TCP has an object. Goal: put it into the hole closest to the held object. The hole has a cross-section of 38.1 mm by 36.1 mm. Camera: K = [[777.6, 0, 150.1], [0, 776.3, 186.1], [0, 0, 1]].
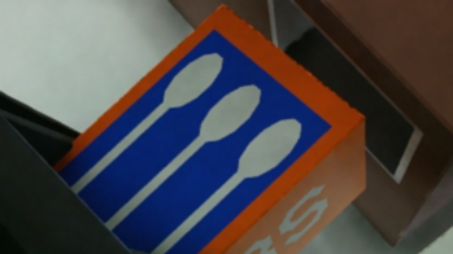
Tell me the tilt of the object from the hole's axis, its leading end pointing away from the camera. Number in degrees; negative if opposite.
4

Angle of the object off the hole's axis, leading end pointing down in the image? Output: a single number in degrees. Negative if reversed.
-4

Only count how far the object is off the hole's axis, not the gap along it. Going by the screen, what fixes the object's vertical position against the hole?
Bring it lower

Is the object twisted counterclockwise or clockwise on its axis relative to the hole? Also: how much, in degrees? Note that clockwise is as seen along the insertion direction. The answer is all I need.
counterclockwise, 9°

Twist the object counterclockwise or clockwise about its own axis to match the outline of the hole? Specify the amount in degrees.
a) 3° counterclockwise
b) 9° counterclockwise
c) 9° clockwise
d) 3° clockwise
c
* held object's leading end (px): [298, 99]
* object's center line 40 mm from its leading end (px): [151, 237]
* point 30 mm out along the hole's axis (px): [220, 180]
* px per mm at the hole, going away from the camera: 1.2
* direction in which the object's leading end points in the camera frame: [0.73, -0.68, 0.06]
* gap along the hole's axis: 0.8 cm
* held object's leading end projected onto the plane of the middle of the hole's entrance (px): [329, 74]
